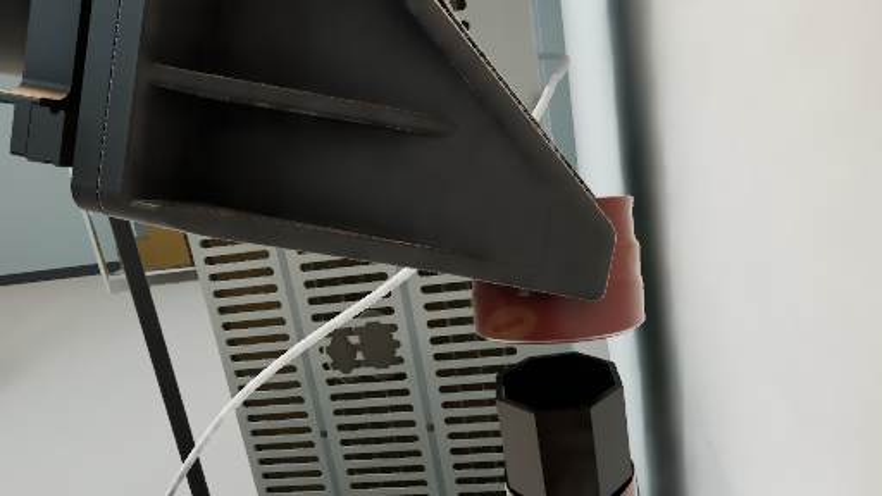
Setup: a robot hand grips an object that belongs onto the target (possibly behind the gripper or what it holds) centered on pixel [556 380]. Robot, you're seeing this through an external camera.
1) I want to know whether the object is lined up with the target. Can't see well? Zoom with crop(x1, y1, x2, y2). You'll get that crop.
crop(410, 166, 740, 496)
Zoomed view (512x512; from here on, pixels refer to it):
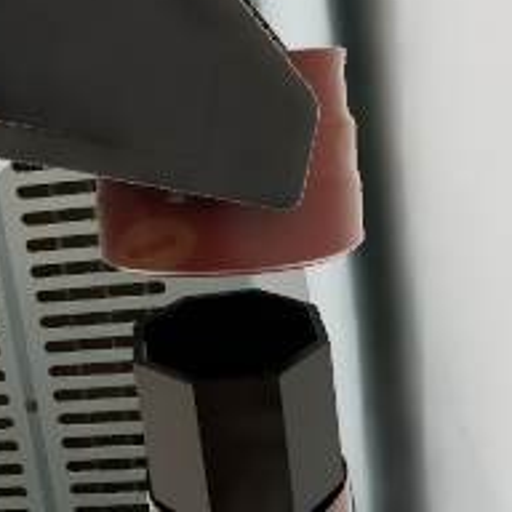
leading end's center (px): [230, 258]
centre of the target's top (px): [226, 332]
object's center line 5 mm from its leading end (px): [227, 218]
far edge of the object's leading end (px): [226, 242]
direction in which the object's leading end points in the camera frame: [0.09, 1.00, 0.00]
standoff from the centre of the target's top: 0.013 m
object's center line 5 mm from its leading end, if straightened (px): [225, 221]
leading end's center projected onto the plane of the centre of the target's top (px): [242, 352]

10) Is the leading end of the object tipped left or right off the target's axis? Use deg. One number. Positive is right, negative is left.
-2

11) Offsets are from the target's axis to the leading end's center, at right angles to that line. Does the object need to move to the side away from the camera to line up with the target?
Yes

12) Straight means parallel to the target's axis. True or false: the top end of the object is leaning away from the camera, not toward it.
True

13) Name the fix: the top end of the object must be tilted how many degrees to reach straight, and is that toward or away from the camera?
16 degrees toward the camera
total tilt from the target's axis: 16°
